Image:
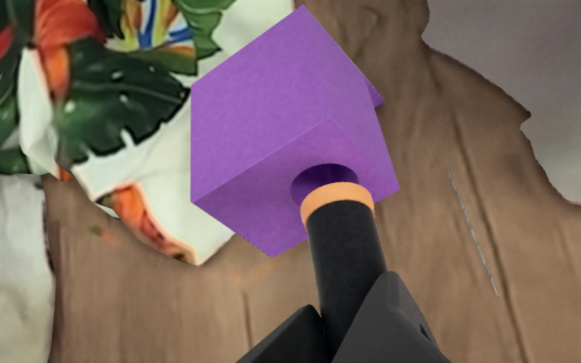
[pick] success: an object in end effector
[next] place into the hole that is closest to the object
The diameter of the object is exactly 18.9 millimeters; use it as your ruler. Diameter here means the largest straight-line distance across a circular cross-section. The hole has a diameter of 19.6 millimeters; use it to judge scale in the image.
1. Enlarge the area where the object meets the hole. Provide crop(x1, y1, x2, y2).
crop(190, 63, 490, 363)
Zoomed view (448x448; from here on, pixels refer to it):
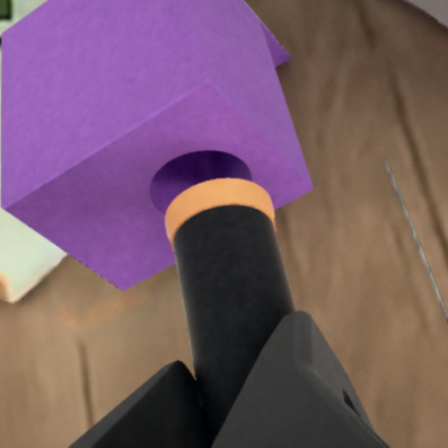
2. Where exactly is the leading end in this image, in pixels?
(218, 212)
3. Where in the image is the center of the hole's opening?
(200, 187)
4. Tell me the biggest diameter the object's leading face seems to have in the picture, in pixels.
108 px
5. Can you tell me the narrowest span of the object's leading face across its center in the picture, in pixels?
67 px
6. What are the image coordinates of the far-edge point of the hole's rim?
(207, 219)
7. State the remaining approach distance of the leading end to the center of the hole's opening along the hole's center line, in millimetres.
11.7 mm
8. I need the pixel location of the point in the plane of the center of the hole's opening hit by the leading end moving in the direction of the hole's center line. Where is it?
(207, 165)
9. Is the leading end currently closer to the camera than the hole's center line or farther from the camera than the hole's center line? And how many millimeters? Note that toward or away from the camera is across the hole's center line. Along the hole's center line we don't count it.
Closer, 5.6 mm
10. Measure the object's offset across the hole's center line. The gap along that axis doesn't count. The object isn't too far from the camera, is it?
No, it isn't.
